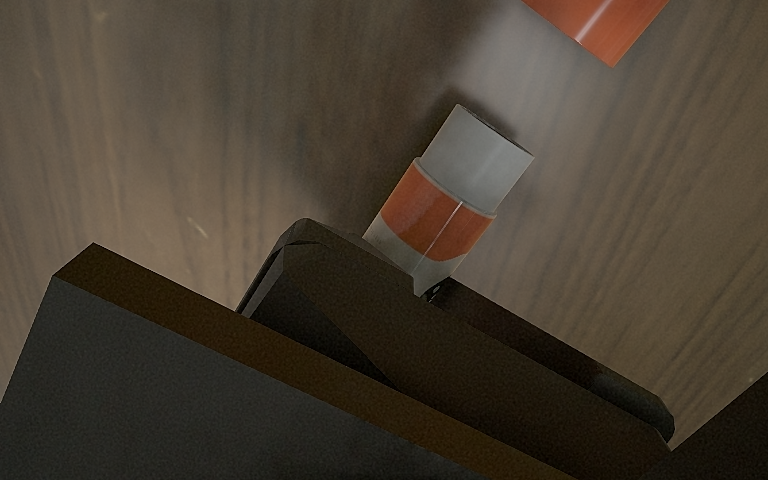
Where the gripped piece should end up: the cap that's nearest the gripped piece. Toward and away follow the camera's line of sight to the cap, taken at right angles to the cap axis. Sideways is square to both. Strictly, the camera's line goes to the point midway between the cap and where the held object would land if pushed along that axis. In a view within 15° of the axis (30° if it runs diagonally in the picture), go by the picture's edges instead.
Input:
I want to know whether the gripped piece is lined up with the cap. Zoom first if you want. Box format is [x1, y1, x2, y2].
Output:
[320, 0, 710, 390]
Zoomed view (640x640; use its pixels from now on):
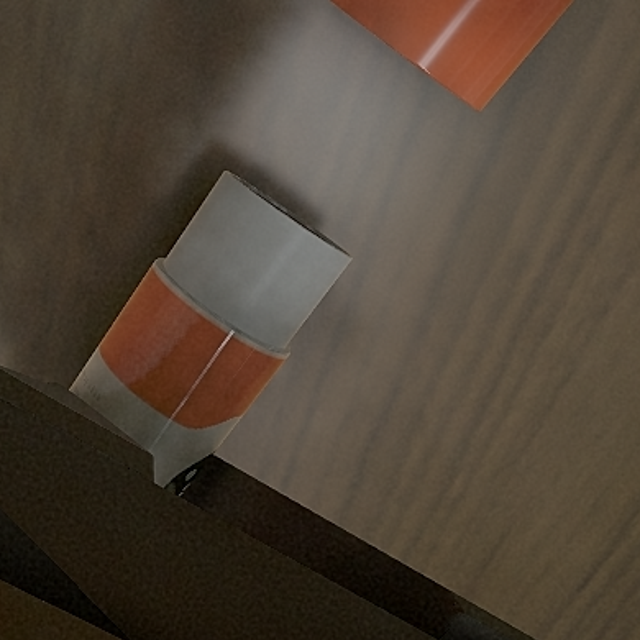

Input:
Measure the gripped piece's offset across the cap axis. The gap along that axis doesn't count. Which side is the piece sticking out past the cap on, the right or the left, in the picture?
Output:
right

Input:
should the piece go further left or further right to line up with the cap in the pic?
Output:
further left

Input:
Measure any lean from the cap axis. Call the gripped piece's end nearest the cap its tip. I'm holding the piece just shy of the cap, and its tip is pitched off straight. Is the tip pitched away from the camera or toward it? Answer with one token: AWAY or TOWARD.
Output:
AWAY
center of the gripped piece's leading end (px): (289, 213)
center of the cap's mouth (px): (400, 52)
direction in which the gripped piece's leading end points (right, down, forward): [0.53, -0.78, -0.33]
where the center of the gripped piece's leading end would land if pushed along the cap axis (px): (409, 59)
